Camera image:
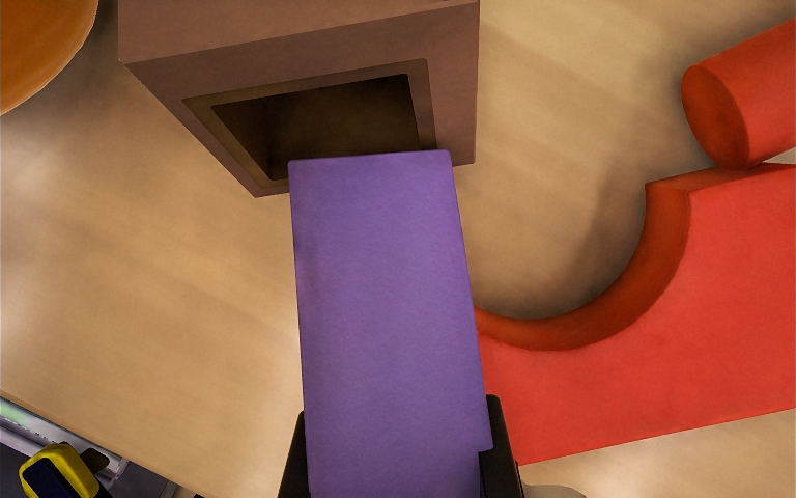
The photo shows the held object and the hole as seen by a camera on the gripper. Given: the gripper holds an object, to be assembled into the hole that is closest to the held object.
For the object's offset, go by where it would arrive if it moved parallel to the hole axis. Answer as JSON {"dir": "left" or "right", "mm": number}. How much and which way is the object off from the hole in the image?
{"dir": "right", "mm": 7.2}
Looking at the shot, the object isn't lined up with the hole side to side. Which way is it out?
Right
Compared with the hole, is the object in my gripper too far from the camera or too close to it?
It's too far from the camera.
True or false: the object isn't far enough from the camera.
False
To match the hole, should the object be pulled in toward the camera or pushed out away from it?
Pulled in
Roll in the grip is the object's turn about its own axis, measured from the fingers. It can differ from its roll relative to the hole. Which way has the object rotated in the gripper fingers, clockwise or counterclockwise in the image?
Clockwise
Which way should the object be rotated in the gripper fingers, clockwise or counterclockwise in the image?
Counterclockwise
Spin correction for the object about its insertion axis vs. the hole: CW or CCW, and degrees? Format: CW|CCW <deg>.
CCW 11
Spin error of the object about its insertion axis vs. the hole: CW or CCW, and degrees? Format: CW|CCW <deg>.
CW 11
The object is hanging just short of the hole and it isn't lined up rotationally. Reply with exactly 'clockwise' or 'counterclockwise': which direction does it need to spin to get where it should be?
counterclockwise
